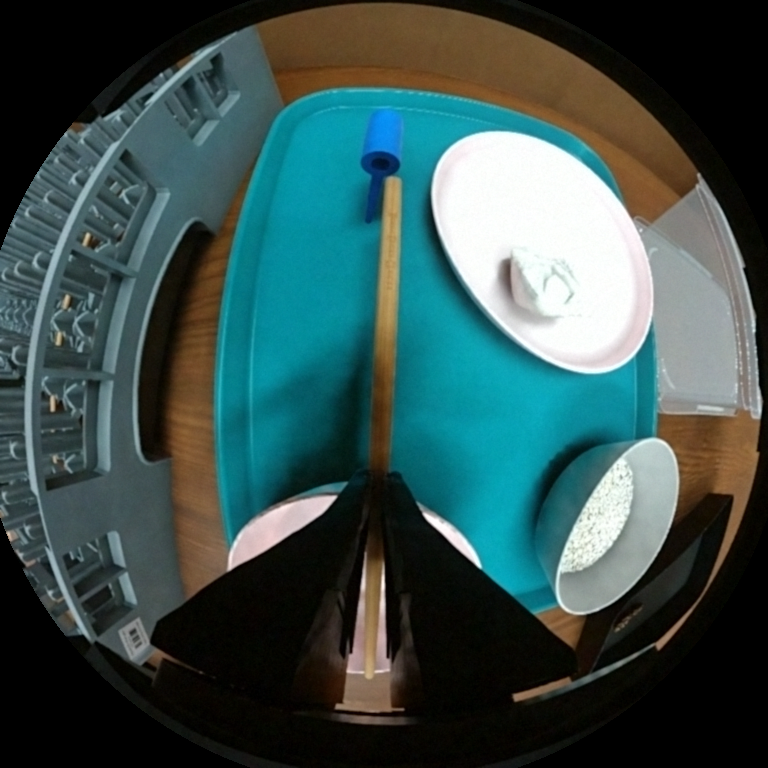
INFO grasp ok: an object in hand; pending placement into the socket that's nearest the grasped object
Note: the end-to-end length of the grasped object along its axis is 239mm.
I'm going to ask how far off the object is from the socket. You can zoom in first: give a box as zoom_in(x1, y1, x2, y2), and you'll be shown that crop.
zoom_in(350, 130, 450, 230)
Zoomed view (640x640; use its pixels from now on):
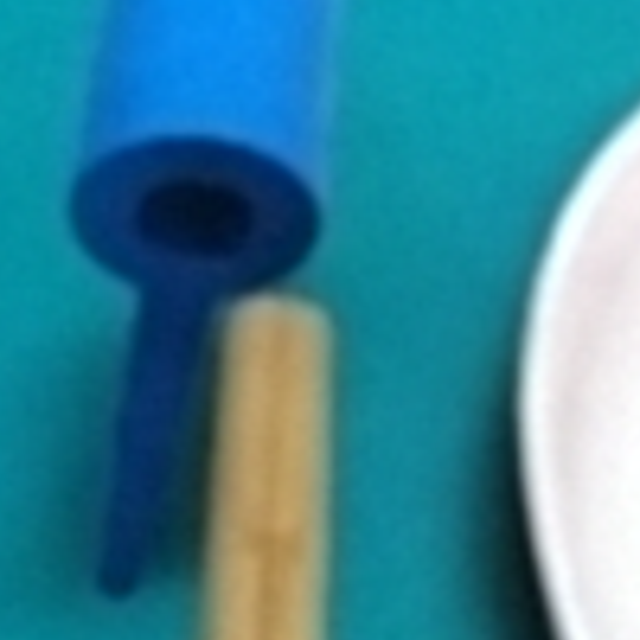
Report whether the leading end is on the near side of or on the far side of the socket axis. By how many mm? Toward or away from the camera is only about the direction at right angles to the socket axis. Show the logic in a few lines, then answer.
Leading end at [276, 326], socket at [194, 220]
Gap along the axis ≈ 8.0 mm
Pushed straight in, it lands at [282, 251]
Its miss has a component of 23.8 px to the far side
Scale that way ≈ 9.28 px/mm
Offset = 23.8 / 9.28 = 2.6 mm
Answer: 2.6 mm to the far side
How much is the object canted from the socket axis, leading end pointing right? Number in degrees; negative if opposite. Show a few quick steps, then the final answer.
Leading end at [276, 326]
10 mm back along its center line: [271, 425]
If it were straight, that would be at [268, 428]
The difference has a component of 2.8 px right
At about 15.14 px/mm, that's 2.8 / 15.14 = 0.2 mm
Its back end leans asin(0.2 / 10) = 1° that way, so its leading end points left
Answer: -1
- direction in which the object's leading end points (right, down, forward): [0.05, -1.00, 0.06]
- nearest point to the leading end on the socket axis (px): [185, 294]
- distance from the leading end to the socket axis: 6.9 mm
